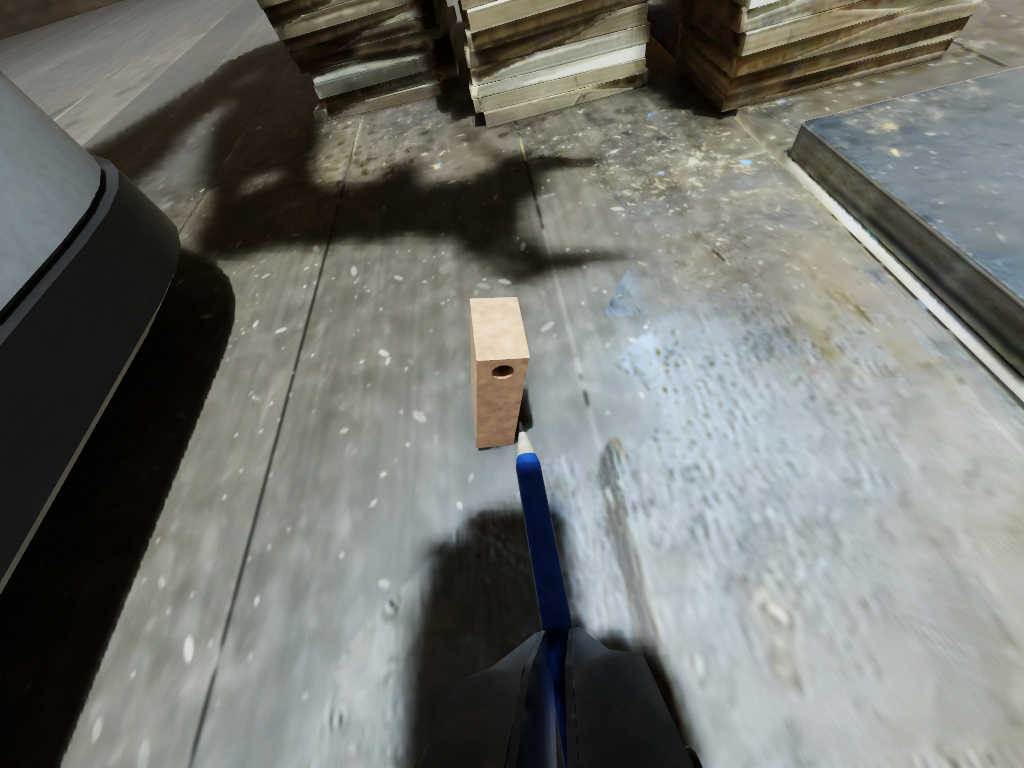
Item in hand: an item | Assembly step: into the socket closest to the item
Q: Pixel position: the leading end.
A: (520, 422)
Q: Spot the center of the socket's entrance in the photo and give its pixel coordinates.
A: (502, 372)
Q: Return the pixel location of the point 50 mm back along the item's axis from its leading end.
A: (552, 597)
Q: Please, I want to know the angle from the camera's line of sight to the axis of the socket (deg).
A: 54°
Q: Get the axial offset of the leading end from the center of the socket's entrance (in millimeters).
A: 24 mm
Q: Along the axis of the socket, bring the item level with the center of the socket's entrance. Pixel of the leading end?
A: (510, 363)
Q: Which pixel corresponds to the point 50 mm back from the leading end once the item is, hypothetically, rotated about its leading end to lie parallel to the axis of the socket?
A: (550, 597)
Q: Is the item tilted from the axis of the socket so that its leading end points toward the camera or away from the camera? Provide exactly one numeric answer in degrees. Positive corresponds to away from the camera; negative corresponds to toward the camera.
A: -1
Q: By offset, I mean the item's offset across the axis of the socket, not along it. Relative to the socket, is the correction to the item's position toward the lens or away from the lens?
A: Away from the lens
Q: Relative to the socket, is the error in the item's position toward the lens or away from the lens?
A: Toward the lens
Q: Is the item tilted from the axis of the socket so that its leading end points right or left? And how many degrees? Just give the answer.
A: Left, 1°
